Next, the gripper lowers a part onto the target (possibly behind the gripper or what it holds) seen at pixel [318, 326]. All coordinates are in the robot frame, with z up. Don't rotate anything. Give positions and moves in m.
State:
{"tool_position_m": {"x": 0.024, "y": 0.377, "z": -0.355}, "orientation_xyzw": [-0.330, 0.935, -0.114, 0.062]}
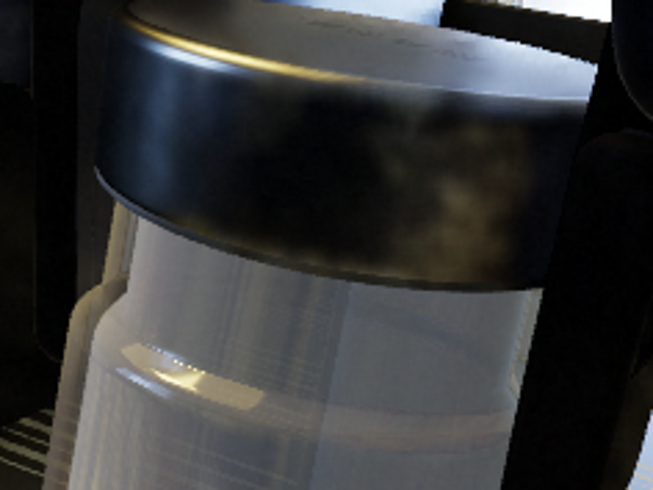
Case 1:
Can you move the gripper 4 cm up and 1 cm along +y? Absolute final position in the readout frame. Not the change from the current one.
{"x": 0.024, "y": 0.387, "z": -0.315}
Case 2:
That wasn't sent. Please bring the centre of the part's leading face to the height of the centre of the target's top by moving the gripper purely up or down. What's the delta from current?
{"x": 0.000, "y": 0.000, "z": -0.012}
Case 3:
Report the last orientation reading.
[-0.330, 0.935, -0.114, 0.062]
